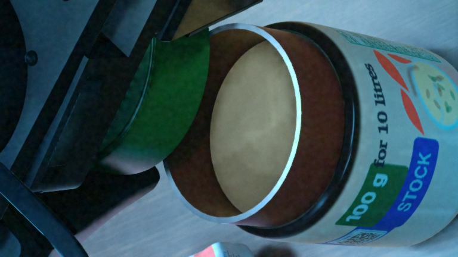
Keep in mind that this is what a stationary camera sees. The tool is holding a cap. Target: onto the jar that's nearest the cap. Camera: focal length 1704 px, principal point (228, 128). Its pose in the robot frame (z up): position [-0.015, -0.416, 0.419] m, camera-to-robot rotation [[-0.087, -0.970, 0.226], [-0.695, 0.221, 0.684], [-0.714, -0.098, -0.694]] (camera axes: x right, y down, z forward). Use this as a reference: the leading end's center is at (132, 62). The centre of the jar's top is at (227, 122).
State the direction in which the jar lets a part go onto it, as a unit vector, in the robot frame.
[0.00, 0.00, -1.00]
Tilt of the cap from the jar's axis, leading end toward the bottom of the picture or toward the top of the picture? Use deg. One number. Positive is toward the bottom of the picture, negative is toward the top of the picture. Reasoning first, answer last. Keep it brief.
Leading end at (132, 62)
10 mm back along its center line: (107, 58)
If it were straight, that would be at (107, 58)
The difference has a component of 0.0 px toward the bottom of the picture
At about 3.39 px/mm, that's 0.0 / 3.39 = 0.0 mm
Its tail end leans asin(0.0 / 10) = 0° that way
So: 0
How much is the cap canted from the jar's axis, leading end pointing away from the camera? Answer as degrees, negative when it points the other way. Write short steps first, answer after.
If it were straight, the cap would be seen about 50° from end-on
It's seen about 50° from end-on
Its tail end leans 50 - 50 = 0°
So: 0
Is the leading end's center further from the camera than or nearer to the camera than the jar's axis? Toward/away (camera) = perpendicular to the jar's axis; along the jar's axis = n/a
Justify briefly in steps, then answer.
Leading end at (132, 62), jar at (227, 122)
Gap along the axis ≈ 14.6 mm
Pushed straight on, it lands at (168, 68)
Its miss has a component of 65.9 px further from the camera
Scale that way ≈ 2.27 px/mm
Offset = 65.9 / 2.27 = 29.0 mm
So: Further
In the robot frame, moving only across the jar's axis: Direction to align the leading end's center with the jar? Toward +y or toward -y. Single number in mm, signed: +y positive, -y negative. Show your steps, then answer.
Move toward the bottom of the picture ≈ 13.2 mm, along [-0.94, 0.34, 0.00]
Move further from the camera ≈ -29.0 mm, along [0.34, 0.94, 0.00]
y: 13.2 × 0.34 + -29.0 × 0.94 = -22.8 mm
So: -22.8
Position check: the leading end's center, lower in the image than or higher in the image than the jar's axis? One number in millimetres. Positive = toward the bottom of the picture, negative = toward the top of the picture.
-13.2
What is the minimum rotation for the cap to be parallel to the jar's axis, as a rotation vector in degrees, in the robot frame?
[0, 0, 0]
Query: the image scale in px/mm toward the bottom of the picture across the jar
3.4
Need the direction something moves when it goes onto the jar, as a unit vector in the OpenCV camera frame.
[0.71, 0.10, 0.69]
